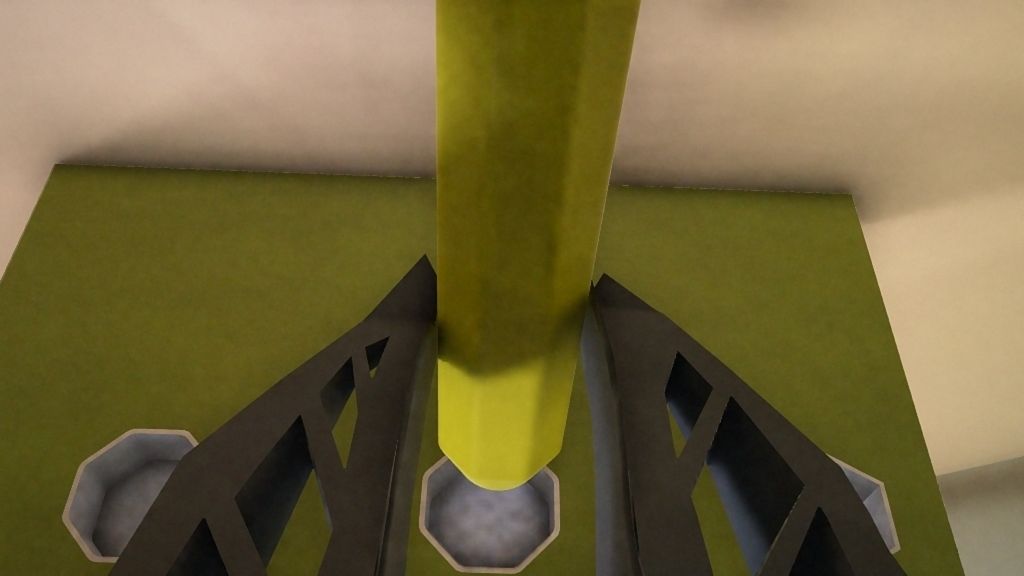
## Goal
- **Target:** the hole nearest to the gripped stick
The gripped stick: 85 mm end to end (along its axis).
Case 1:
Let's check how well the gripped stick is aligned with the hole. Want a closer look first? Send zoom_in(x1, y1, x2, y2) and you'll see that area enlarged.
zoom_in(310, 56, 830, 576)
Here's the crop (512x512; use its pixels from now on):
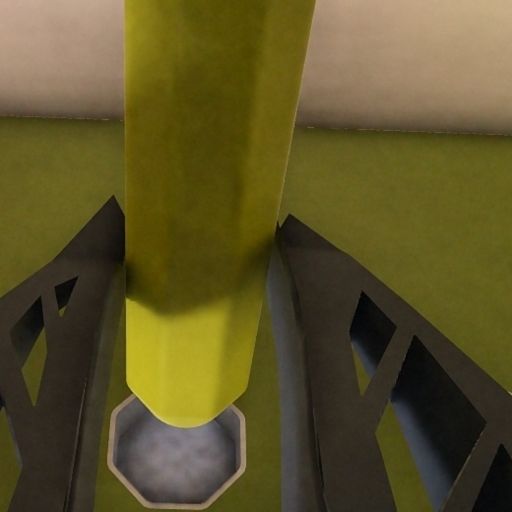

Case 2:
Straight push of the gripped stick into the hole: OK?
Not yet. Swing the gripped stick's back end 8° to the near side, pivoting on its leading end. Then push it straight in.

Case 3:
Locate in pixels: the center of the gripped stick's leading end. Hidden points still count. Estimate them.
(185,392)

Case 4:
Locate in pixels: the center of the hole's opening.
(177,440)

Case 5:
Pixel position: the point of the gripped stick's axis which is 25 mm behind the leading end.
(194,285)

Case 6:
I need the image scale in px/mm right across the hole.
5.9

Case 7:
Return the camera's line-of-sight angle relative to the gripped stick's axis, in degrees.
33

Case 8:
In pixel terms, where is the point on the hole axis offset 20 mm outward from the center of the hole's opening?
(179,389)

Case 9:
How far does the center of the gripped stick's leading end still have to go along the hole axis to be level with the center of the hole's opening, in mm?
20 mm

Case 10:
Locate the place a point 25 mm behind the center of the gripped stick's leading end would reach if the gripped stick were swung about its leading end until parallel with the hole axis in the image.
(190,307)

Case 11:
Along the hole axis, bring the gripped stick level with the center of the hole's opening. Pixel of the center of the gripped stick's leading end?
(182,441)
